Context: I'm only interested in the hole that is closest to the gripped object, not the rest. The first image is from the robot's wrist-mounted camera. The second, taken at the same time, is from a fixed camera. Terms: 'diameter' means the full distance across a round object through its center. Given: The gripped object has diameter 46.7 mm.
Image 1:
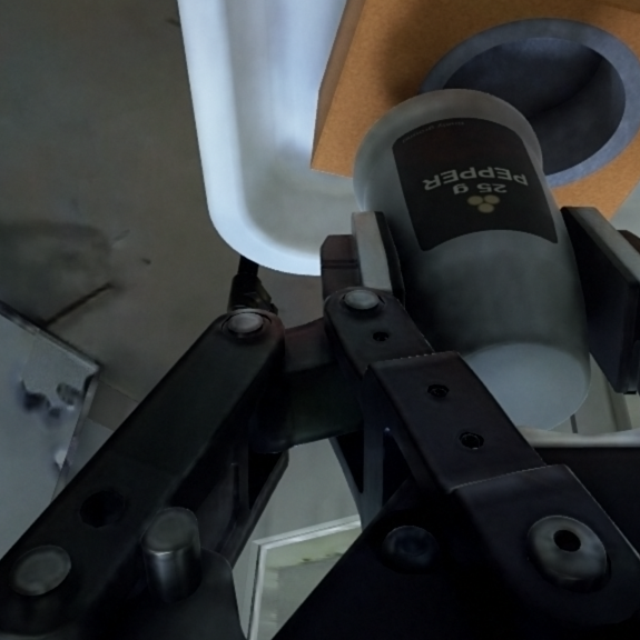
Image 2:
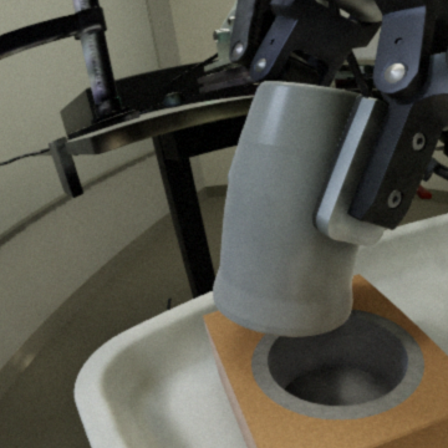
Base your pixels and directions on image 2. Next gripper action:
Tilt the gripped object's back end 12° left, pivoting on its leading end. Move the gripped object 17.4 mm right and 13.5 mm closer to the camera. Then push it straight in.
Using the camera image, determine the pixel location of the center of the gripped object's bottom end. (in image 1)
(444, 169)
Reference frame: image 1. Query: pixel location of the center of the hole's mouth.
(527, 114)
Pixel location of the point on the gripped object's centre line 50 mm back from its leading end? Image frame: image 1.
(486, 312)
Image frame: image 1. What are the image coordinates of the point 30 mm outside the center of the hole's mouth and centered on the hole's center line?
(543, 199)
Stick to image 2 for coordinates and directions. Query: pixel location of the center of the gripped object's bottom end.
(282, 298)
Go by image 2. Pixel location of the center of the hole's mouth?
(337, 354)
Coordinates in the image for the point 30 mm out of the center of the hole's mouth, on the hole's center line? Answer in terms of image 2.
(337, 275)
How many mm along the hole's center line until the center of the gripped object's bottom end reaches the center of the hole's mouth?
15.1 mm
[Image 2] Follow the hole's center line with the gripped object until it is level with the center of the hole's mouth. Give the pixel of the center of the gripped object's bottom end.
(286, 334)
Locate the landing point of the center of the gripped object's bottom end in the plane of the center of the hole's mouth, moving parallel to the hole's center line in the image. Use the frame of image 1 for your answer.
(442, 129)
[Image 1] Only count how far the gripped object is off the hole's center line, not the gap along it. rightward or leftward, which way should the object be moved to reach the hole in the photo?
rightward
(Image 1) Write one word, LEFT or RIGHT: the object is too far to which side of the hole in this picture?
LEFT
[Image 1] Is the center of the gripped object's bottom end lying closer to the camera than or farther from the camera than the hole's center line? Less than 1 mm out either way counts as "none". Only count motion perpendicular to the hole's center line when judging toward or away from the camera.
farther
